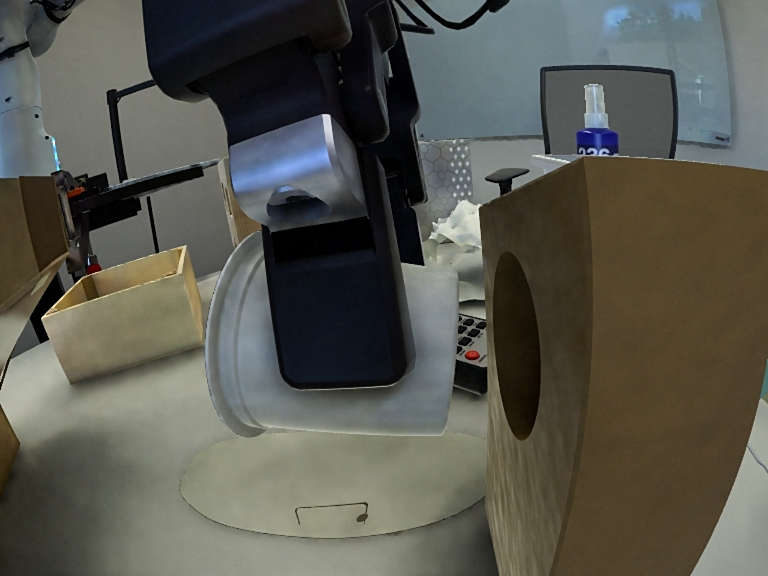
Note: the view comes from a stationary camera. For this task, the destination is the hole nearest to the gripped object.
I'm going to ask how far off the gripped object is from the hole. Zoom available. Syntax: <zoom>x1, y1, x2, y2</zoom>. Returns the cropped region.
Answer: <zoom>220, 160, 590, 530</zoom>
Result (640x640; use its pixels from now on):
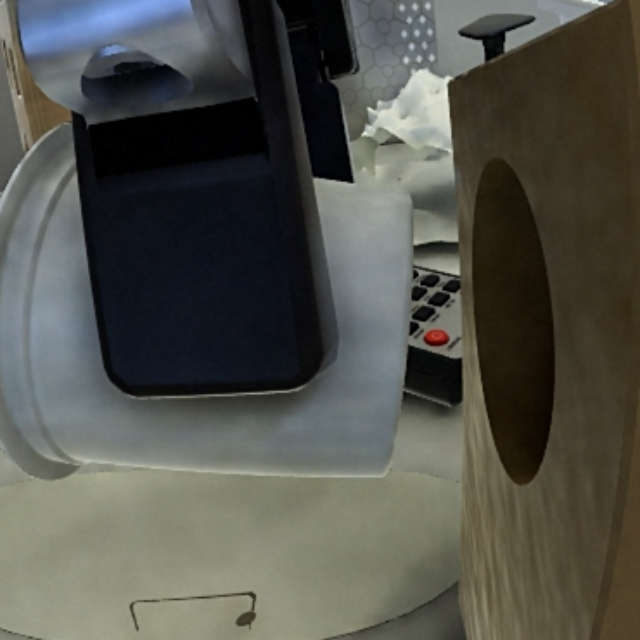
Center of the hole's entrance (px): (504, 321)
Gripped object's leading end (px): (399, 334)
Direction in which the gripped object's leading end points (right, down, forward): [0.99, 0.07, -0.14]
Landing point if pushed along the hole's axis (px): (504, 325)
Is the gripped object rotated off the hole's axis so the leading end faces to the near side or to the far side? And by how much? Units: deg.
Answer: Near side, 1 degree
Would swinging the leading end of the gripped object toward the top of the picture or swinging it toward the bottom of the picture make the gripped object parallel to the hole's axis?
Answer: Up
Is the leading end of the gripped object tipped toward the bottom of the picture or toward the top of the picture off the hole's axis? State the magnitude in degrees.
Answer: Down, 9 degrees
